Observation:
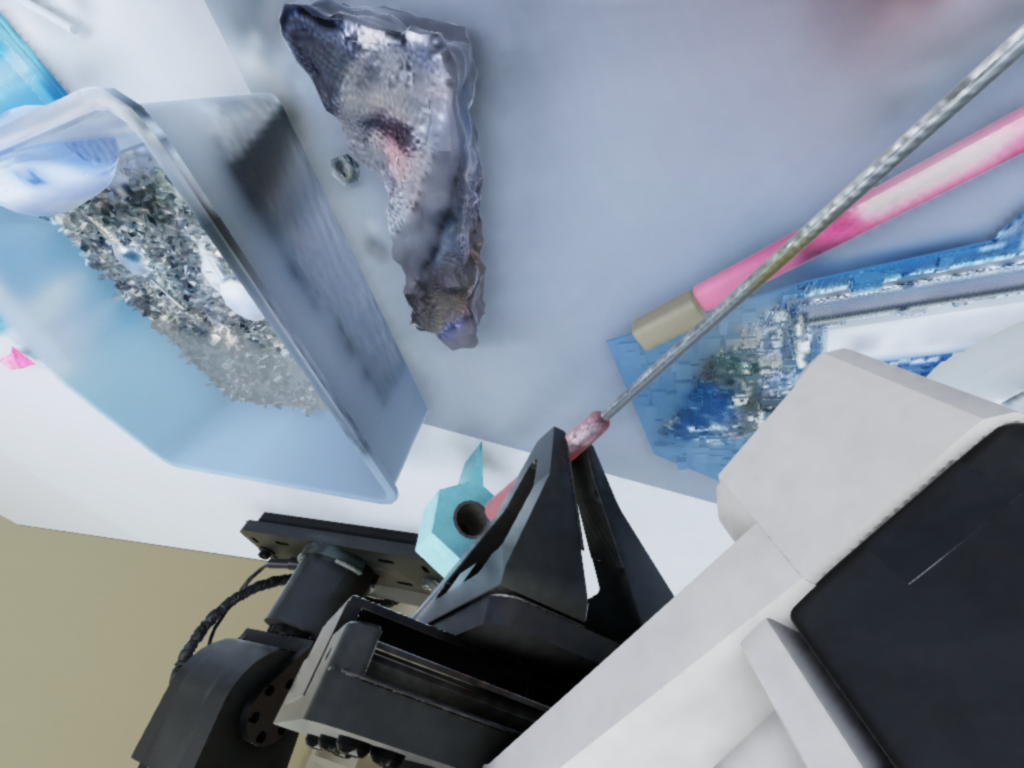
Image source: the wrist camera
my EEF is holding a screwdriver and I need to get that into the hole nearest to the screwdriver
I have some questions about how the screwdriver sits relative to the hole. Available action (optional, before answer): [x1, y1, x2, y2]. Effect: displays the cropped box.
[430, 470, 530, 570]
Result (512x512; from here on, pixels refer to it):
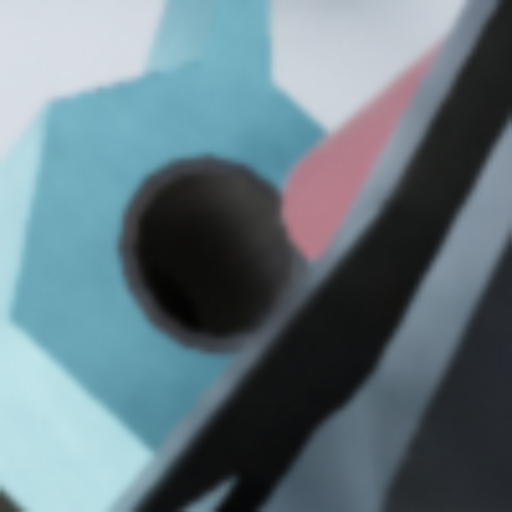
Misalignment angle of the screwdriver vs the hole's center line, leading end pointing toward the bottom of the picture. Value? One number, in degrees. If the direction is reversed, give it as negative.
3
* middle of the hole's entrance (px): [214, 252]
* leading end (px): [328, 221]
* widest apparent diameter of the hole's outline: 171 px
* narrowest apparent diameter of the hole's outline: 150 px
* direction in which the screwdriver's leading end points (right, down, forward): [-0.48, 0.60, 0.64]
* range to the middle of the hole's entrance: 20.8 cm
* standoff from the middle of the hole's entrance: 9.3 mm
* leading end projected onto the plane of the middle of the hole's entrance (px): [289, 256]
